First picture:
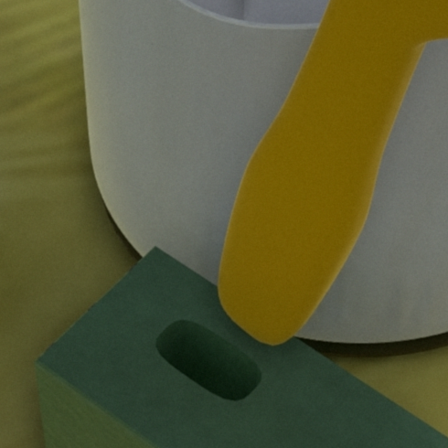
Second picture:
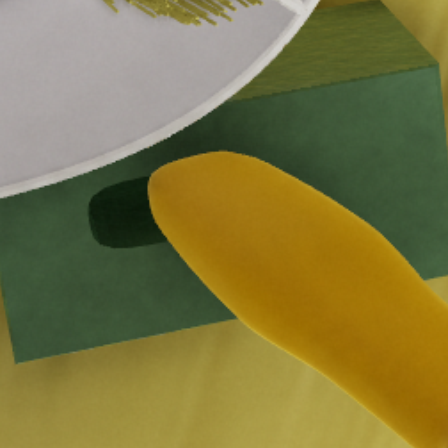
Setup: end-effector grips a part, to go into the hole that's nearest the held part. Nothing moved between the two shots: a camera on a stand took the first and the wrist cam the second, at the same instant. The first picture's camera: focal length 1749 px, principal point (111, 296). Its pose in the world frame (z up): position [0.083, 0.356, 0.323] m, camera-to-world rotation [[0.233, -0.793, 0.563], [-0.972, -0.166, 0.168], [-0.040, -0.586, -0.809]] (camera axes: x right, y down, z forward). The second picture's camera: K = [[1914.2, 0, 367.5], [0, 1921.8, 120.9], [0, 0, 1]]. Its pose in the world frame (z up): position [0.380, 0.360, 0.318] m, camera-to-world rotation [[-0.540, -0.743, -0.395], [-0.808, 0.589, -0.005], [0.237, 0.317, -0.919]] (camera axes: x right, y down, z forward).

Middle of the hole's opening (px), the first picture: (208, 359)
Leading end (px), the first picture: (251, 323)
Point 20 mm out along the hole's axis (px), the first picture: (208, 299)
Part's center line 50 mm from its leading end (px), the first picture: (308, 186)
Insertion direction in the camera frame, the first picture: [0.04, 0.59, 0.81]
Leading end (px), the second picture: (186, 172)
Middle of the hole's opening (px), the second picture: (160, 208)
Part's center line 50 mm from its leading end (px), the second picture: (321, 285)
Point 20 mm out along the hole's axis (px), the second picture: (178, 257)
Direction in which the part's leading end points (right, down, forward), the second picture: [-0.43, -0.27, 0.86]
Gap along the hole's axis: 7.3 mm
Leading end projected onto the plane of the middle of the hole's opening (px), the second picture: (179, 156)
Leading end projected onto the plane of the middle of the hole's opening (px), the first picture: (250, 344)
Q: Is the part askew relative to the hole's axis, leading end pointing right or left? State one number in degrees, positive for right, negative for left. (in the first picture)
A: -10
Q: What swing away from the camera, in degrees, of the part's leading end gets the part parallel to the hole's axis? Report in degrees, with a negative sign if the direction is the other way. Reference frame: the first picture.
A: -7
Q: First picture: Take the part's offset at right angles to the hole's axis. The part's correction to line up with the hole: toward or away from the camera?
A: Toward
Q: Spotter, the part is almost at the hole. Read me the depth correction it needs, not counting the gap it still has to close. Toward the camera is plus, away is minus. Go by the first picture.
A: +3.7 mm
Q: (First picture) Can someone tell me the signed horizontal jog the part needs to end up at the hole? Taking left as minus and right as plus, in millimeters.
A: -8.1 mm
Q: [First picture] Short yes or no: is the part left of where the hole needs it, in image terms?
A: No
